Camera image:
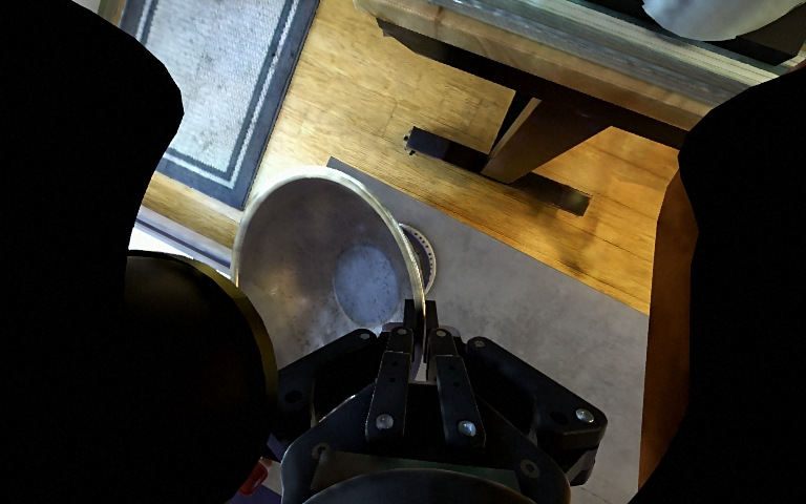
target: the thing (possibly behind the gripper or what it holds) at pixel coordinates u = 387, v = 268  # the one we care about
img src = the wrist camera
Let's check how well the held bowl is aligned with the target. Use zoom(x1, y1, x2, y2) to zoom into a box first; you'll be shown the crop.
zoom(230, 180, 450, 400)
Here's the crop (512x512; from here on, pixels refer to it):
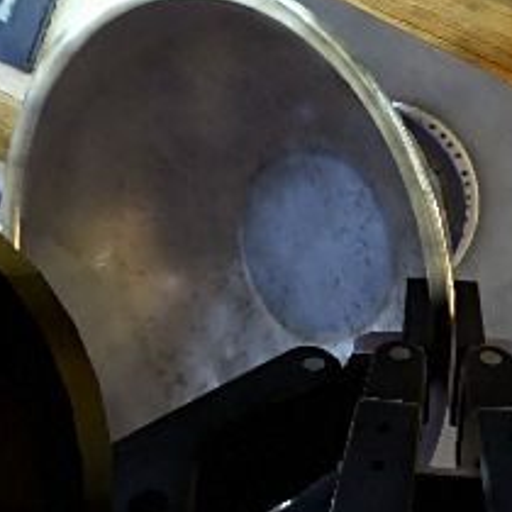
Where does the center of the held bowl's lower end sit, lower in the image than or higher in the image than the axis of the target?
lower
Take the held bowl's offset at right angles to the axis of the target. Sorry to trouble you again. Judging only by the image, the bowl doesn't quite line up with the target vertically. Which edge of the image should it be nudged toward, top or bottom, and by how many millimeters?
Top, 9.2 mm
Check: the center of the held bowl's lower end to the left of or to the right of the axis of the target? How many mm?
left, 17.8 mm
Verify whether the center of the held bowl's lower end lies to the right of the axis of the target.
no
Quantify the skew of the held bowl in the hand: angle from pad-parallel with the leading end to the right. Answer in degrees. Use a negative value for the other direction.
27
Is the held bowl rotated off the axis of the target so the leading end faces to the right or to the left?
right
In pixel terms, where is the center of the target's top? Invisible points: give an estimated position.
(365, 207)
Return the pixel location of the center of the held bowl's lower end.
(311, 239)
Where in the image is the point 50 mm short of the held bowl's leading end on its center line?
(228, 263)
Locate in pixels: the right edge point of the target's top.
(467, 208)
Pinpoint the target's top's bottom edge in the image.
(366, 306)
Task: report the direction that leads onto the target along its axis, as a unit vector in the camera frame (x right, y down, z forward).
[0.11, -0.09, 0.99]
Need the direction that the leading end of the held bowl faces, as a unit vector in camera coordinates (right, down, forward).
[0.49, -0.08, 0.87]
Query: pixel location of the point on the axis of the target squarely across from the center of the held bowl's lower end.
(352, 219)
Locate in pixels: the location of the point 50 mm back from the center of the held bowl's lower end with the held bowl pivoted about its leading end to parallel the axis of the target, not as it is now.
(277, 267)
